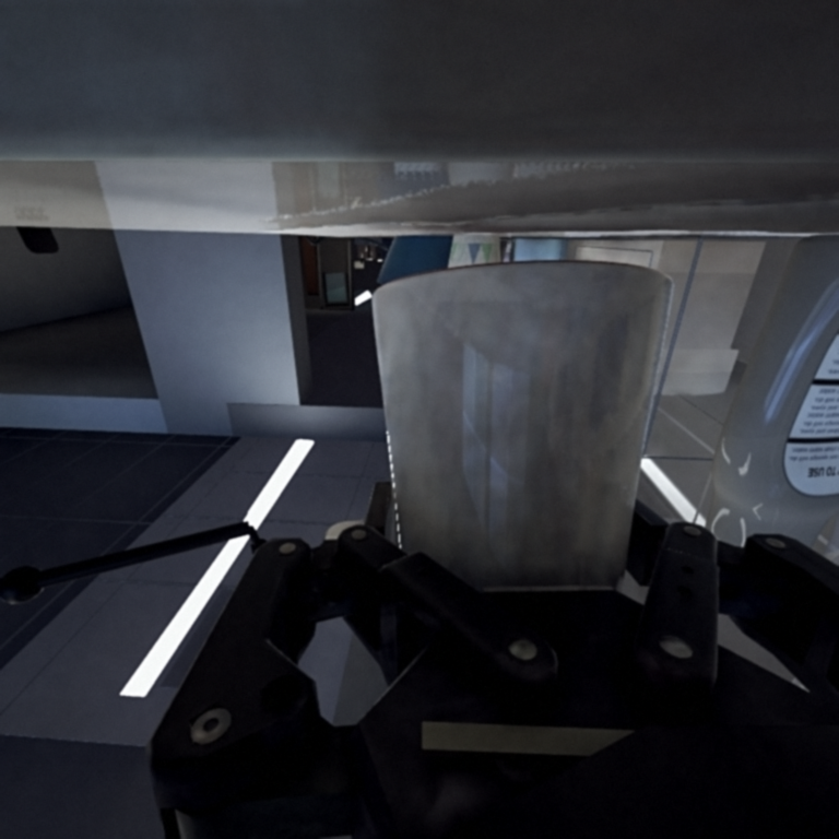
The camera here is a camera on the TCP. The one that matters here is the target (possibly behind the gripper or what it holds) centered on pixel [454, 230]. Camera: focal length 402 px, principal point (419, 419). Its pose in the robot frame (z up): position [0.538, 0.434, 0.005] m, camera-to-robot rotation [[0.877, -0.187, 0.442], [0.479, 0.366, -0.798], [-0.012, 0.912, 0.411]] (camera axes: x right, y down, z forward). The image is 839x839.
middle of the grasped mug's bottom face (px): (510, 292)
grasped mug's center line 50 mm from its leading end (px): (507, 446)
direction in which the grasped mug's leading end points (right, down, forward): [-0.01, -0.99, -0.15]
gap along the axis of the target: 18 mm
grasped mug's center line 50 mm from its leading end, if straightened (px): (496, 433)
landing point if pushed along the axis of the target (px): (516, 230)

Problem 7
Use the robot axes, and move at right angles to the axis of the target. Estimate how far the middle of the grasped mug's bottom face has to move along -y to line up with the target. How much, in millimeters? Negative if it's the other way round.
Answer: 15

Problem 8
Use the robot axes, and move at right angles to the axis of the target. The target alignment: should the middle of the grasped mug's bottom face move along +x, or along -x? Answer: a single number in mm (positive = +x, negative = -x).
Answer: -13

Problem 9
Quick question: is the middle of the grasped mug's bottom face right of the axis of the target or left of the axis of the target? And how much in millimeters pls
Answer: right, 19 mm

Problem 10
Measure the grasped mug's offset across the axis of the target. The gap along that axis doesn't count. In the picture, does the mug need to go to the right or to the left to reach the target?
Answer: It needs to go to the left.

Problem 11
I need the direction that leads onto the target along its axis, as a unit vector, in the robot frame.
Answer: [0.00, 0.00, -1.00]

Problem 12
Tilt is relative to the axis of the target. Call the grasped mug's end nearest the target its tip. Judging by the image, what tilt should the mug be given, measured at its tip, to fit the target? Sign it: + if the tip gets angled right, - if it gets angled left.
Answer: 4°

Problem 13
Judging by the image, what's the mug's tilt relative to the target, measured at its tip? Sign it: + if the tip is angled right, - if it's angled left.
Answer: -4°

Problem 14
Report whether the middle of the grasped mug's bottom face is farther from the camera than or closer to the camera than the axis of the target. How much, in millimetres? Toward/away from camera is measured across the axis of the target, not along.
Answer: Unclear from this view: somewhere between 9 mm closer and 11 mm farther. I'd look again from closer, or from another side.

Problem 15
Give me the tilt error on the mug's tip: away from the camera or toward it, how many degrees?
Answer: Away from the camera, 16°

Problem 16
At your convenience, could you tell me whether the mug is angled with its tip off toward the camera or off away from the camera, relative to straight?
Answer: Away

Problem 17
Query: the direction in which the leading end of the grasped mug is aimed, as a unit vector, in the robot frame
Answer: [0.11, -0.25, -0.96]
